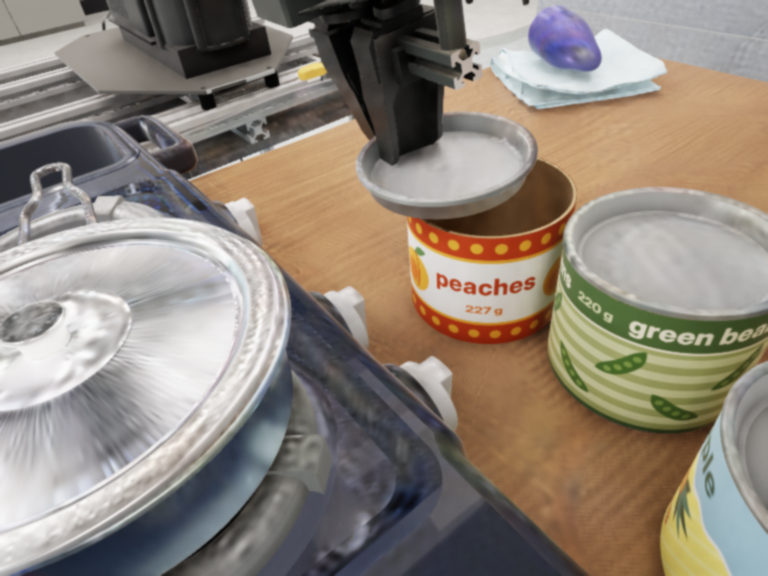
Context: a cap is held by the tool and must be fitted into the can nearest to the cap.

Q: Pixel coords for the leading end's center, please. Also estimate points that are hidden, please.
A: (446, 173)
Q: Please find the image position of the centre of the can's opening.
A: (489, 190)
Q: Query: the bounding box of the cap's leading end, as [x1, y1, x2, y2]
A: [367, 135, 527, 219]
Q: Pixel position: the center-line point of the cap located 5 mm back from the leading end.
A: (445, 161)
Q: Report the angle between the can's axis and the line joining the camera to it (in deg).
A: 59.4 degrees
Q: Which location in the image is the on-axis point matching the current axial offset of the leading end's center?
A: (490, 168)
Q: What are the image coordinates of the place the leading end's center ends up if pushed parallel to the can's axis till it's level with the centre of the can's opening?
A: (446, 194)
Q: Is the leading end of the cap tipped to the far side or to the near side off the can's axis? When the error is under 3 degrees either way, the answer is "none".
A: none
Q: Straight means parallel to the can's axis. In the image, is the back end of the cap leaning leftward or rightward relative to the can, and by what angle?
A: Leftward, 3.1°
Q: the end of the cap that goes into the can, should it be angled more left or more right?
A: left
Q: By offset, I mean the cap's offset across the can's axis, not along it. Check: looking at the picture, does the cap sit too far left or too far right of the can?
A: Too far left
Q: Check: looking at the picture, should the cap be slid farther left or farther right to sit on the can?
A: Farther right
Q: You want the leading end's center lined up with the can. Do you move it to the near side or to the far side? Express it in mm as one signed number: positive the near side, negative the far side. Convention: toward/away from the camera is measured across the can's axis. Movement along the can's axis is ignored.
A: -2.9
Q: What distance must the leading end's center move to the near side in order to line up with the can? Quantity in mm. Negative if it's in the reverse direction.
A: -2.9
